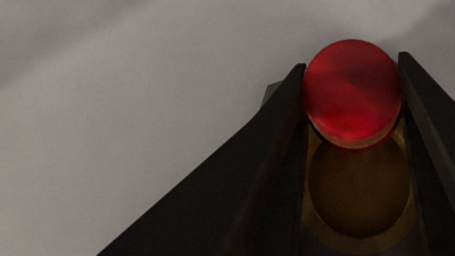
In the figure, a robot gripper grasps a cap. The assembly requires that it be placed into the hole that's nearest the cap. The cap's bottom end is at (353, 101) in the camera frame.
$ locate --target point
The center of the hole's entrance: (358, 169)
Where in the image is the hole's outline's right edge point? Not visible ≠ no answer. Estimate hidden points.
(414, 169)
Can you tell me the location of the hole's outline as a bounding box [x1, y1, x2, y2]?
[303, 113, 414, 237]
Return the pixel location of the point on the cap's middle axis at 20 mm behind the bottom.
(352, 86)
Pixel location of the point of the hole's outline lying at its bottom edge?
(360, 237)
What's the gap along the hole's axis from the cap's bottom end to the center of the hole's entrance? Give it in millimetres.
Can't tell exactly from nearly end-on: probably 0 to 12 mm. A side view would help.
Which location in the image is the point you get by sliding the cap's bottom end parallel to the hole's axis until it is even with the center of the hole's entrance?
(354, 107)
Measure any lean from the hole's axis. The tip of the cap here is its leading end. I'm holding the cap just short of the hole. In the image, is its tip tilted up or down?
Up
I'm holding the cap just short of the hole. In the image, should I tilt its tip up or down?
Down
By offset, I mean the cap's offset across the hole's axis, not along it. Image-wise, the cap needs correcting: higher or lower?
Lower
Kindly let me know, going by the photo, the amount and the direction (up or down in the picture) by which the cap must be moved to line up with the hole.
Down, 20.1 mm
